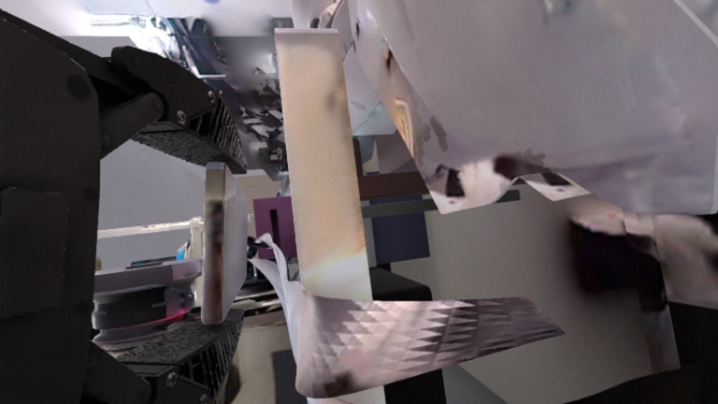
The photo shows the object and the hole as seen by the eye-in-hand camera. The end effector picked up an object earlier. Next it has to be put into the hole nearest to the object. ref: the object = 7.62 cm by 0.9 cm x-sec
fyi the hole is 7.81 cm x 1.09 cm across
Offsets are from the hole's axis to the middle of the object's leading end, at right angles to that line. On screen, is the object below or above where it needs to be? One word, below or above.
below
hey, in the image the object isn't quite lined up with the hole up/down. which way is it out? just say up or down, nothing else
down
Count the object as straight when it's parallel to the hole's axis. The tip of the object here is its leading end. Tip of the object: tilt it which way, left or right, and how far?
4° to the right
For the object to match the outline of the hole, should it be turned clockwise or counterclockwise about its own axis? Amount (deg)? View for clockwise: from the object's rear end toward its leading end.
counterclockwise, 6 degrees
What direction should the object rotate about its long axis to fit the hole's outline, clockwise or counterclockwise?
counterclockwise
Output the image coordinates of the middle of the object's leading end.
[242, 238]
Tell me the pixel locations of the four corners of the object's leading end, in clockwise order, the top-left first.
[238, 201], [247, 201], [246, 276], [236, 277]
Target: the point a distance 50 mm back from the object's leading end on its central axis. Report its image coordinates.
[237, 239]
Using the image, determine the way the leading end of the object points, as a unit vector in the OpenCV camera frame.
[-0.27, 0.10, 0.96]
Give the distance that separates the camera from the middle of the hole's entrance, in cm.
52.4 cm
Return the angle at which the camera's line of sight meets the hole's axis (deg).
3 degrees
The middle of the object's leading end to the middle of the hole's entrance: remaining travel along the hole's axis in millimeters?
Hard to tell from nearly end-on: about 148 to 202 mm. A look from the side would settle it.
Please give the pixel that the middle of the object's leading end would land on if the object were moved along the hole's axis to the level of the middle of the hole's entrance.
[262, 238]
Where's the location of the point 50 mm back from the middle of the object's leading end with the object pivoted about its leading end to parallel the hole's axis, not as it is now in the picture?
[232, 238]
